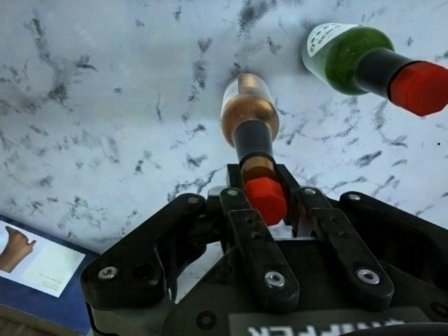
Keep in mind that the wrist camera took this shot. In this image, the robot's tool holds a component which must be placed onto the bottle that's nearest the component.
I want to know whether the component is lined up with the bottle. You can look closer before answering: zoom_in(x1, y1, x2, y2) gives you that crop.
zoom_in(210, 150, 310, 250)
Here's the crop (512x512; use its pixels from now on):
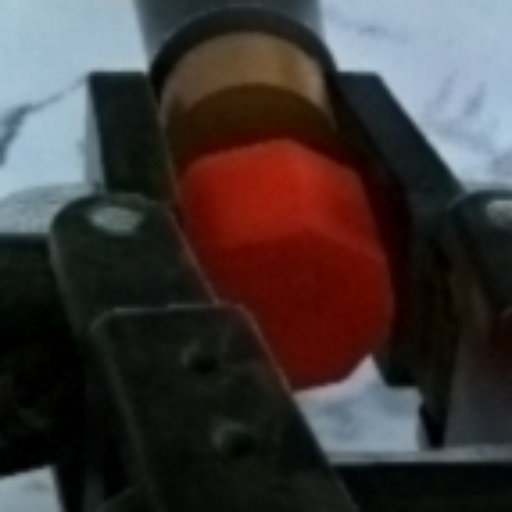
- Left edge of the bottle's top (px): (164, 169)
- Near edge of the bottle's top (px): (241, 83)
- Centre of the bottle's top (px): (252, 158)
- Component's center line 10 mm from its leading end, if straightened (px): (266, 287)
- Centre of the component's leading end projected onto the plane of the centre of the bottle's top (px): (251, 175)
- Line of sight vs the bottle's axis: 33°
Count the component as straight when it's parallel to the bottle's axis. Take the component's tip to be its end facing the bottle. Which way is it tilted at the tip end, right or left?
left
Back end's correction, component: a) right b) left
b
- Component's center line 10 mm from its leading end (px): (276, 290)
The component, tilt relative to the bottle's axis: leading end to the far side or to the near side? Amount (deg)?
Near side, 3°
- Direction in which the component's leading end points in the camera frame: [-0.07, -0.54, 0.84]
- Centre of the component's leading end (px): (259, 230)
